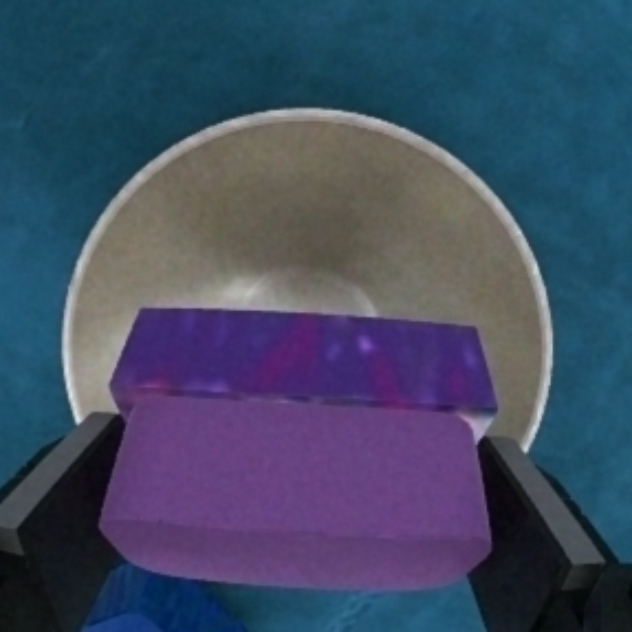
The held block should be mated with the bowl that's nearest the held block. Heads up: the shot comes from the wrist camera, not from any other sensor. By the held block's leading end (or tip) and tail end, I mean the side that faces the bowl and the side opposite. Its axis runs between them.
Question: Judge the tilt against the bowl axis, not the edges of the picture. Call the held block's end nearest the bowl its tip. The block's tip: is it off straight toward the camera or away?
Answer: Toward, by 31°.
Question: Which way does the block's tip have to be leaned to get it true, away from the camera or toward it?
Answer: Away
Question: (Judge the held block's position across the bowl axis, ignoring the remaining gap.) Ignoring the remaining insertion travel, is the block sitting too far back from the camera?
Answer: No.
